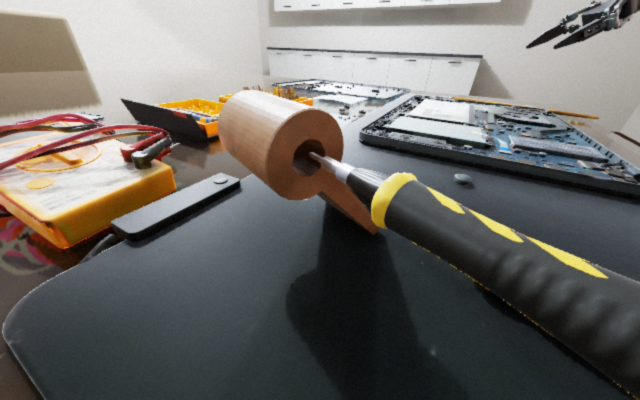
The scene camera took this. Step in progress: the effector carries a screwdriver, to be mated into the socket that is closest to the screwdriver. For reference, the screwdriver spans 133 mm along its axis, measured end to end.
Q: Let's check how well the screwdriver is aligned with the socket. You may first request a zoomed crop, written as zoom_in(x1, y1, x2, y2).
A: zoom_in(260, 90, 370, 200)
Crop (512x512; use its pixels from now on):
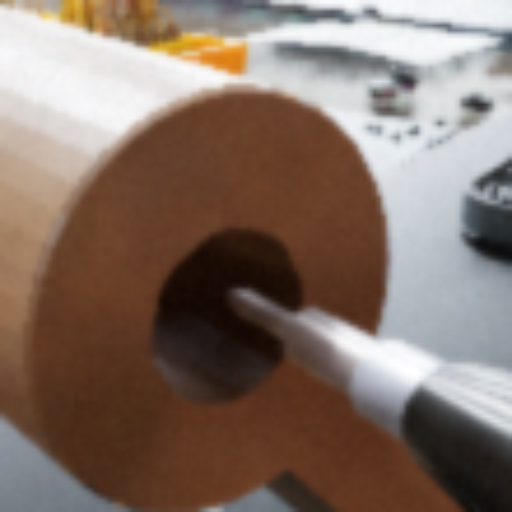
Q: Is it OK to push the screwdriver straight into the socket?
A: Yes. It's lined up and straight, so push it straight in.
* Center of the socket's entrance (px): [229, 319]
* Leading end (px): [228, 293]
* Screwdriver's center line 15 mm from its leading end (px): [362, 368]
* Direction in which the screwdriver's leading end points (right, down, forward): [-0.61, -0.45, 0.65]
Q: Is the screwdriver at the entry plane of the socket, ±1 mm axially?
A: Yes
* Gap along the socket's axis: 0.2 mm
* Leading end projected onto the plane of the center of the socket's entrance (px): [227, 292]
